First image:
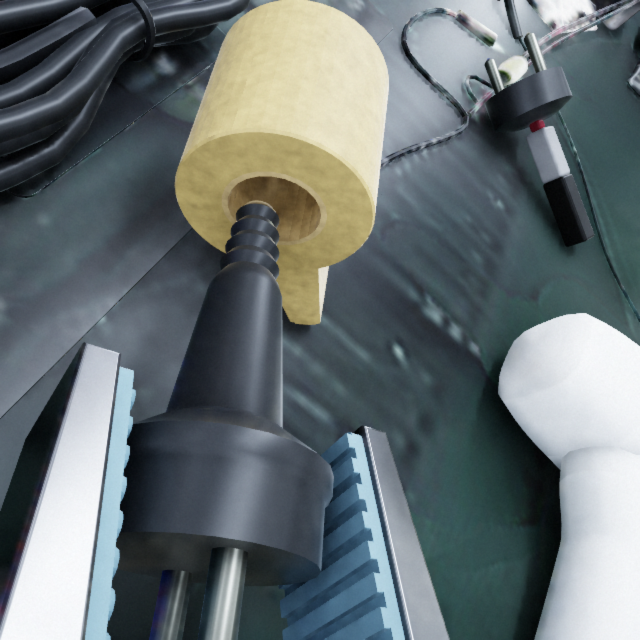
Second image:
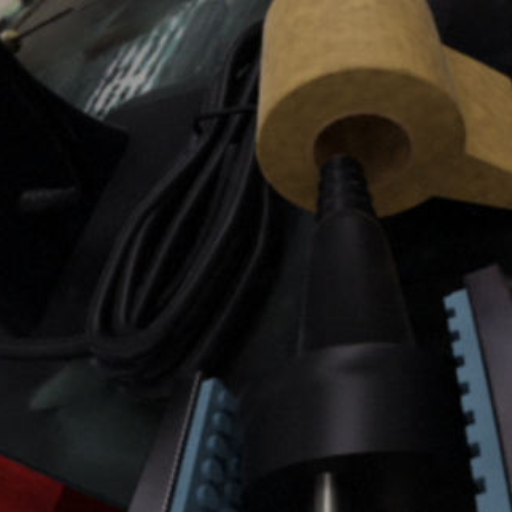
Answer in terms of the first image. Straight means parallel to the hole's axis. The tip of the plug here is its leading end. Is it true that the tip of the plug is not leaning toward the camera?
Yes

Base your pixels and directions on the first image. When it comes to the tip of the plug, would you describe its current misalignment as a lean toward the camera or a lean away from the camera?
Away

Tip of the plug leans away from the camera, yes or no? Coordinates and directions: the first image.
Yes

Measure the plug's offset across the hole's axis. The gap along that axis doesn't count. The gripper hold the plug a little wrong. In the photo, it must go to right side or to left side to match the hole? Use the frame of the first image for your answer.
Right side

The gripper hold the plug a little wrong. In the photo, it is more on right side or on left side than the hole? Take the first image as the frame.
Left side

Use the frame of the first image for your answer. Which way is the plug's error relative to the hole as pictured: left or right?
Left

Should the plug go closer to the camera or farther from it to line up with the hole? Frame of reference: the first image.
Farther

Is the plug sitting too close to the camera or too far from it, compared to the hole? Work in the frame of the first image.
Too close

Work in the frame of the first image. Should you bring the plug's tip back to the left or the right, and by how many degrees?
The right, 3°

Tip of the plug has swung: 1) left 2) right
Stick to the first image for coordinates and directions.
1
